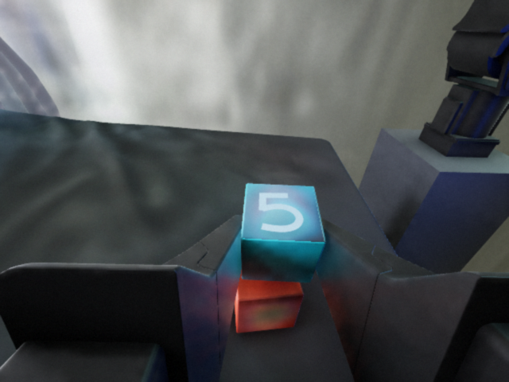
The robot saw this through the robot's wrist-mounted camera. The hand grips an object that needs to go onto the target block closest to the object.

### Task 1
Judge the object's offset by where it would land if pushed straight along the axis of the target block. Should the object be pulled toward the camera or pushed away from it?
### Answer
pulled
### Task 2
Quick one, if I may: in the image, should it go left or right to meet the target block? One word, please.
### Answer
left
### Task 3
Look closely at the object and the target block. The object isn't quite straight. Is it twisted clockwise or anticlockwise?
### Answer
clockwise
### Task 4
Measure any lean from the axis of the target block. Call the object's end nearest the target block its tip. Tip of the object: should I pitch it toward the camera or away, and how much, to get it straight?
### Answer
Toward, 8°
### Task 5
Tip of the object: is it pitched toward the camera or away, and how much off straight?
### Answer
Away, 8°
